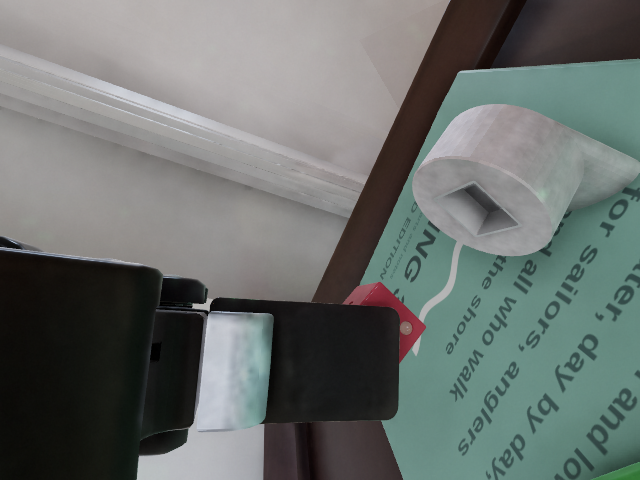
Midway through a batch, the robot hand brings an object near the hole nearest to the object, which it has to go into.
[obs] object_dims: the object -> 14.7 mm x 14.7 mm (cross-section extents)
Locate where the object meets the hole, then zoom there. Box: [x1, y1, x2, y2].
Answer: [280, 100, 590, 410]
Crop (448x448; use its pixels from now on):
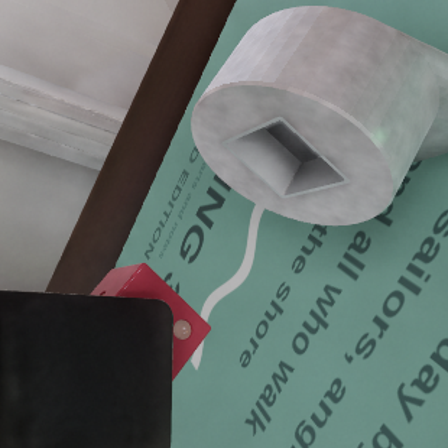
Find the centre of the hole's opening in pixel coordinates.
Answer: x=281, y=161
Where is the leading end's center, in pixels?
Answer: x=159, y=295
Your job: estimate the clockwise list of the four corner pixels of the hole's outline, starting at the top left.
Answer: x=225, y=144, x=280, y=119, x=346, y=180, x=282, y=196
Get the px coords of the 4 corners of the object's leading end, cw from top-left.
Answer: x=112, y=267, x=144, y=260, x=213, y=327, x=171, y=324
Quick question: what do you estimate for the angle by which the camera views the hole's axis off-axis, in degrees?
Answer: 56 degrees
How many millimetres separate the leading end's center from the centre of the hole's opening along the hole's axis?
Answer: 34 mm
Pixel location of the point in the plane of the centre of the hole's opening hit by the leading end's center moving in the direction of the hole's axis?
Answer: x=255, y=145
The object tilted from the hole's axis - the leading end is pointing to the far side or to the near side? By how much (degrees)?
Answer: Far side, 1 degree
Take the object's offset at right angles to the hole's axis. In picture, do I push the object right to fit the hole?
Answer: Yes
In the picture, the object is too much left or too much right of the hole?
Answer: Too much left
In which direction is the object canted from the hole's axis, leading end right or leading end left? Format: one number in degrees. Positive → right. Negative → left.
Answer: 6
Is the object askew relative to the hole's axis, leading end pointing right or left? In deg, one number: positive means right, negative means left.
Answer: 6
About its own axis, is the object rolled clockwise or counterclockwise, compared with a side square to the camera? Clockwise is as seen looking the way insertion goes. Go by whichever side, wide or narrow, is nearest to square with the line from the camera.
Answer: Clockwise
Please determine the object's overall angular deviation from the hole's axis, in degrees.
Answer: 6 degrees
